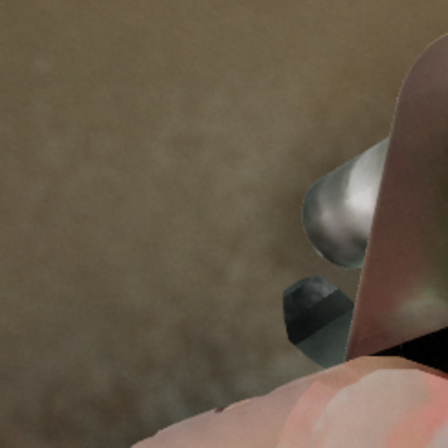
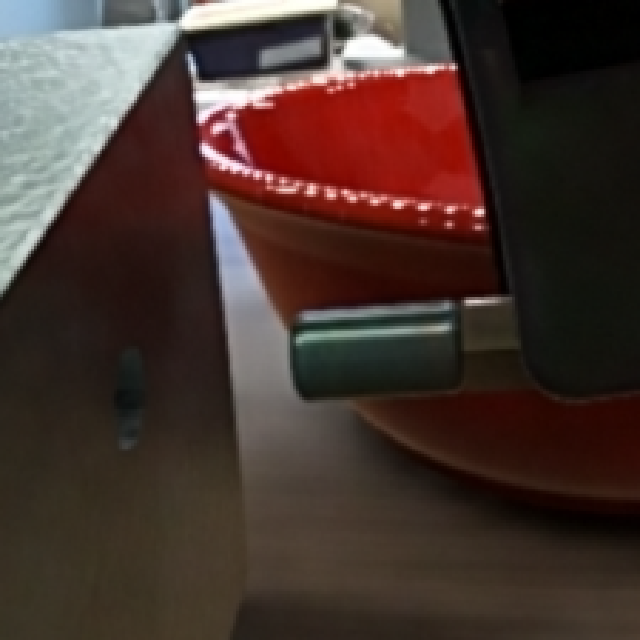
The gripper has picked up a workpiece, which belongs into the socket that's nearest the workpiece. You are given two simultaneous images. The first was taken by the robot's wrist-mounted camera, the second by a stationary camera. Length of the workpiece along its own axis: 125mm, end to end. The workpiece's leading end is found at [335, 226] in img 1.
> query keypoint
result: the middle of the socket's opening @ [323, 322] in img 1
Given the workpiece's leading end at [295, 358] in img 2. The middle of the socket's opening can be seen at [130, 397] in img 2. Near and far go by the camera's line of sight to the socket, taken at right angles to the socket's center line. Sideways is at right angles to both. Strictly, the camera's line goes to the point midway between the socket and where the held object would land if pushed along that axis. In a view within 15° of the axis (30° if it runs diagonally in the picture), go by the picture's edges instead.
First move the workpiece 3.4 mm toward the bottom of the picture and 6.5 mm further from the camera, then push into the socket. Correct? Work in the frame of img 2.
Not yet. That move goes the wrong way. Tilt the workpiece's rear end 5° toward the bottom of the picture and 3° further from the camera, pivoting on its leading end. Move the workpiece 3.4 mm toward the bottom of the picture and 6.5 mm nearer to the camera. Then slide it straight in.
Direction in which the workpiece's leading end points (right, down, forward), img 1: [-0.68, 0.38, 0.63]
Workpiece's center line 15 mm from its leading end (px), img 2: [489, 344]
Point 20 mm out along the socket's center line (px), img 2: [404, 408]
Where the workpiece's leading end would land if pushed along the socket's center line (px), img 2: [156, 354]
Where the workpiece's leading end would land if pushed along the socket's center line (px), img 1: [243, 291]
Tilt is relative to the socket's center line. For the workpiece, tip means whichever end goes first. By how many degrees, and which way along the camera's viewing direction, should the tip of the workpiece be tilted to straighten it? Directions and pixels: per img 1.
4° toward the camera
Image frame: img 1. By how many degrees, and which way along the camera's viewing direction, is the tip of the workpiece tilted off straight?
4° away from the camera
